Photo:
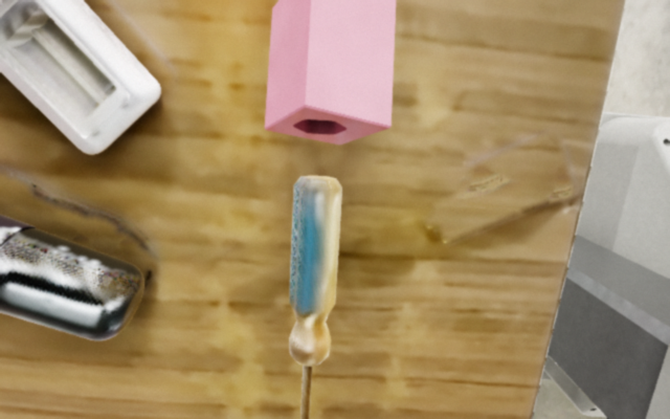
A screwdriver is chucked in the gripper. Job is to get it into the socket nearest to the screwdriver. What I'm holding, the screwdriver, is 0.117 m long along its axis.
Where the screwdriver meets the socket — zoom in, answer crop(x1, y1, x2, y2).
crop(200, 0, 500, 300)
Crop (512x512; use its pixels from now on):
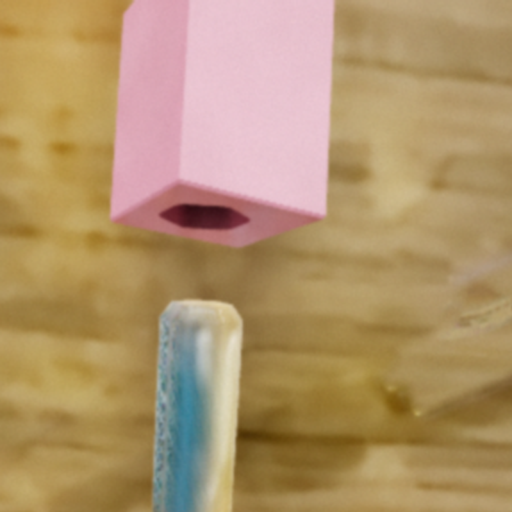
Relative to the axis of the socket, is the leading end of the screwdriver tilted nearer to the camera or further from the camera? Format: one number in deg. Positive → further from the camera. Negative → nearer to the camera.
-15
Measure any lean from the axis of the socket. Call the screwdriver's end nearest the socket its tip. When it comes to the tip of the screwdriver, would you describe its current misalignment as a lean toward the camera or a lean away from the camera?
Toward
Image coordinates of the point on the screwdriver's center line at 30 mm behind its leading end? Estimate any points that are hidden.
[193, 474]
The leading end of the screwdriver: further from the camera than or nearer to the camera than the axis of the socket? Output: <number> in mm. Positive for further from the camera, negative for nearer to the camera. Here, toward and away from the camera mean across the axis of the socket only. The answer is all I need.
-4.1
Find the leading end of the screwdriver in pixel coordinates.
[202, 300]
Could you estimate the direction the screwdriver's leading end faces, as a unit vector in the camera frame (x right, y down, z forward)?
[0.06, -0.98, -0.18]
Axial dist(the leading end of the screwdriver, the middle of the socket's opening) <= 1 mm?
No
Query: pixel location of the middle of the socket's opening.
[204, 217]
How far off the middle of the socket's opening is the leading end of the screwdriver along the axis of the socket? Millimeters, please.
15.1 mm
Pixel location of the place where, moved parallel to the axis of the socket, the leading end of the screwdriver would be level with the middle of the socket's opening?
[207, 211]
